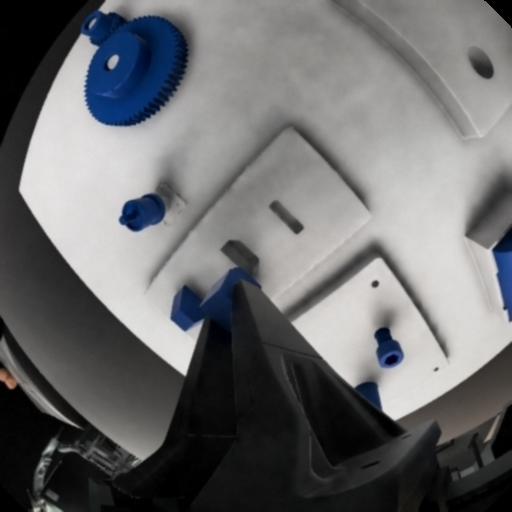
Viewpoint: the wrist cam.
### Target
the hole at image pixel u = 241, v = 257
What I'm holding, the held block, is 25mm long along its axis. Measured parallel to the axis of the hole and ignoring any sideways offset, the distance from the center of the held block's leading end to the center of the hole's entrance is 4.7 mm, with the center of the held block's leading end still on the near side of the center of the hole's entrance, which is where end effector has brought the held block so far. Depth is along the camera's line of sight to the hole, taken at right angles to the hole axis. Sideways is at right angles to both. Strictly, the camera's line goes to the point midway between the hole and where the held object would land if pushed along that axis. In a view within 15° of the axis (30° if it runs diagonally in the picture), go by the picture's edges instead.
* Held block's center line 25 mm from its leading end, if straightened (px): x=230, y=315
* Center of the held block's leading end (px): x=245, y=282
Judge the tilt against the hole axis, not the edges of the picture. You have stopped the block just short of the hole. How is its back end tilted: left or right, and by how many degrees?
Right, 2°
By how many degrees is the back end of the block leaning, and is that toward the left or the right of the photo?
2°, toward the right.
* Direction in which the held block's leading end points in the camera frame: [0.17, -0.41, 0.90]
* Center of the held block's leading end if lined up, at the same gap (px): x=239, y=261
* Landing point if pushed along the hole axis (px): x=247, y=277
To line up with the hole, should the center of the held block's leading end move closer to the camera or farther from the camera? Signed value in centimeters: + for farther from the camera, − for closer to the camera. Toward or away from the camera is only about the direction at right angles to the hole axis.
-0.79
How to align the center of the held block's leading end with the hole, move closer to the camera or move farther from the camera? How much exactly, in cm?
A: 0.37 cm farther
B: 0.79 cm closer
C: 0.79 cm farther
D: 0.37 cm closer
B
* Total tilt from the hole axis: 2 degrees
